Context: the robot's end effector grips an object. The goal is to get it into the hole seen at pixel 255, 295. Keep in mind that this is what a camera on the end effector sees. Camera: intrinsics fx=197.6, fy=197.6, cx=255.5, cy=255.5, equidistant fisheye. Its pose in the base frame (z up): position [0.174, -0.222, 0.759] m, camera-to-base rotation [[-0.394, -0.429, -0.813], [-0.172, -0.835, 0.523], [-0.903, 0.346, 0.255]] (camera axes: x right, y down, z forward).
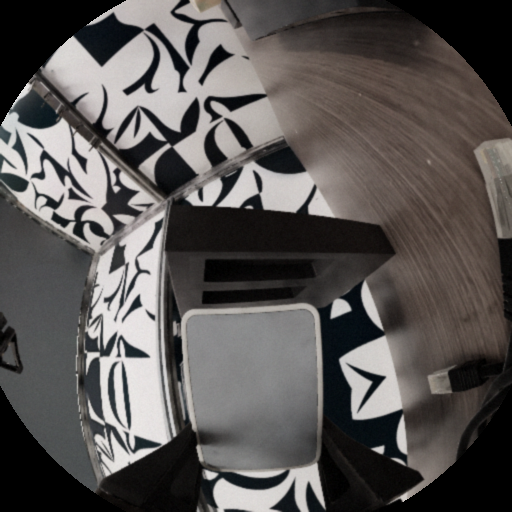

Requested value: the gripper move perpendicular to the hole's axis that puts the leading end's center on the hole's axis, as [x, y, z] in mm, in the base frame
[-23.0, 0.0, 4.0]
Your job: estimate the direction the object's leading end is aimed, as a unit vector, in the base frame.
[0.20, 0.96, -0.20]
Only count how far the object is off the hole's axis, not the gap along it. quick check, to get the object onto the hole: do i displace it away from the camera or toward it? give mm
away from the camera, 23 mm
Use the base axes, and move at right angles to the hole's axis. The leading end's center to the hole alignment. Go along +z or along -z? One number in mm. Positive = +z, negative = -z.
4
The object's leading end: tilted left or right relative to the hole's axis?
right
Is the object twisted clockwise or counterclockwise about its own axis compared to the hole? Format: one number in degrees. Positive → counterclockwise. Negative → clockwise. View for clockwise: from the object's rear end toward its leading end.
18
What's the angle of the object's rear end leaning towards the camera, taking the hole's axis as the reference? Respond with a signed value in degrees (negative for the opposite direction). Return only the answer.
-15
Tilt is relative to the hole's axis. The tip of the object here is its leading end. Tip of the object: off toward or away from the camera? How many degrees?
Toward, 15°
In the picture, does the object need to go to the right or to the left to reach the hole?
It needs to go to the right.
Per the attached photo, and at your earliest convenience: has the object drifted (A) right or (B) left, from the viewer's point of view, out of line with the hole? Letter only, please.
B
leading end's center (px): (249, 307)
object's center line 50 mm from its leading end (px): (255, 395)
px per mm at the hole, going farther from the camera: 0.5
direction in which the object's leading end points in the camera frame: [-0.06, -0.96, 0.28]
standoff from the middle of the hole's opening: 14 mm
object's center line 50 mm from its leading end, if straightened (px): (266, 401)
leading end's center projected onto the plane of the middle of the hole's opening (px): (245, 283)
